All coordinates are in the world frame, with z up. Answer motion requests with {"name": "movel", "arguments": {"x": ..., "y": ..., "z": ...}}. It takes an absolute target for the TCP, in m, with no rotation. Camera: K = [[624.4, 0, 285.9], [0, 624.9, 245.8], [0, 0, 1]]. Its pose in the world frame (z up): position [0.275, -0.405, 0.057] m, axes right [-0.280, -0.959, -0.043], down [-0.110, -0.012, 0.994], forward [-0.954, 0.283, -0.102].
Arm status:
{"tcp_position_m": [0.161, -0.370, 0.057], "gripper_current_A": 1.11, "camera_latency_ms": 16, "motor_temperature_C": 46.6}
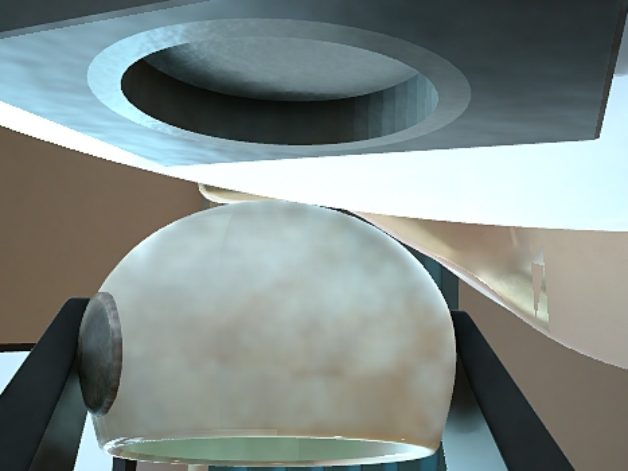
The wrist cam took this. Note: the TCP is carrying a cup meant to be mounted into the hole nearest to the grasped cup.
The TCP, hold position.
{"name": "movel", "arguments": {"x": 0.161, "y": -0.370, "z": 0.057}}
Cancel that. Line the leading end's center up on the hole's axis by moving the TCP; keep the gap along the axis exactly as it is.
{"name": "movel", "arguments": {"x": 0.161, "y": -0.370, "z": 0.057}}
